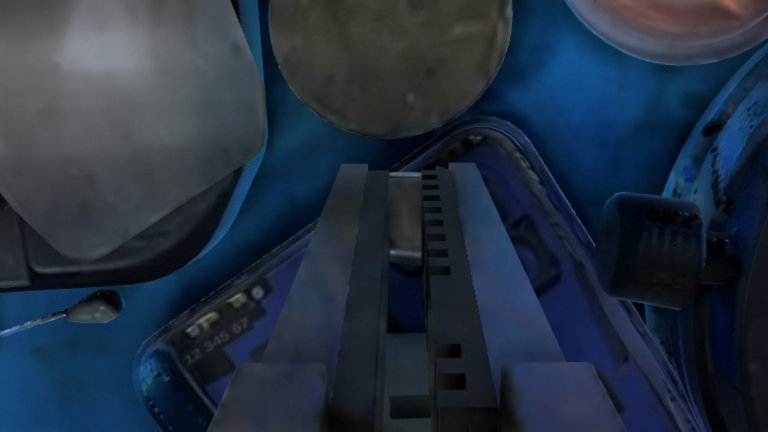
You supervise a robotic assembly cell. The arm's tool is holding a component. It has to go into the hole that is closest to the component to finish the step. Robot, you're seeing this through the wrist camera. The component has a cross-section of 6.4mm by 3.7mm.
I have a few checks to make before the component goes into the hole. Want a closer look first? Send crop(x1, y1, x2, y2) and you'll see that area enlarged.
crop(140, 12, 560, 432)
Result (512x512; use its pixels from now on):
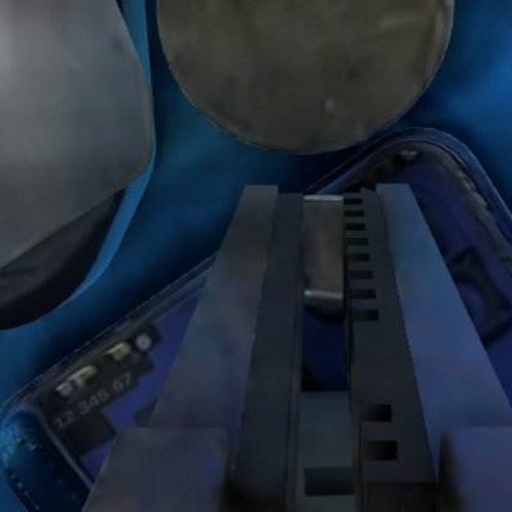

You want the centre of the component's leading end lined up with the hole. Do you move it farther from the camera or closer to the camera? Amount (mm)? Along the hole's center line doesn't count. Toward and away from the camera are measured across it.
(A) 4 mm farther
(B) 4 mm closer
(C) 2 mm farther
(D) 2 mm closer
B

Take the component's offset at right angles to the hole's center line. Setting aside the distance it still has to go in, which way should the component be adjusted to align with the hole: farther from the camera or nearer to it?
Nearer

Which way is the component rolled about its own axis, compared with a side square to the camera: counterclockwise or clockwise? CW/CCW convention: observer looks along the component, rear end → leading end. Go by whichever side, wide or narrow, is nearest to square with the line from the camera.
Clockwise

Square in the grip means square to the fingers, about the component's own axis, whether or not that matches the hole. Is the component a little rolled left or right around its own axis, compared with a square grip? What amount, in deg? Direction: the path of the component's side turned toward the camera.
Left, 10°

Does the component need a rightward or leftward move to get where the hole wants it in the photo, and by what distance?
Rightward, 2 mm

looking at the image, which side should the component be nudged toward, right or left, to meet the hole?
right

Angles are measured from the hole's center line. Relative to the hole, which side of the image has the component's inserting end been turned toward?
Left

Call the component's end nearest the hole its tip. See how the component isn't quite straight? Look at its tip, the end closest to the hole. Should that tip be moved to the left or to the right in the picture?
Right

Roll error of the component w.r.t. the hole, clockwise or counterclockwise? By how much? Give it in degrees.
Clockwise, 11°

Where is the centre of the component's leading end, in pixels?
[327, 305]

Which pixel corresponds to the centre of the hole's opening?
[349, 480]

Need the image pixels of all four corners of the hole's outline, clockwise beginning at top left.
[303, 467], [391, 465], [397, 493], [303, 496]

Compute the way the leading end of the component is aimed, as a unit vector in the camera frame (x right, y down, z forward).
[0.00, 0.99, 0.17]

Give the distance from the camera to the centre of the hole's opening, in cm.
10.4 cm

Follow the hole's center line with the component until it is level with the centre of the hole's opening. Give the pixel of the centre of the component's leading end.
[331, 467]

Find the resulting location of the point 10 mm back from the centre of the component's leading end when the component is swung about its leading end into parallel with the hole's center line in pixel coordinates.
[325, 219]
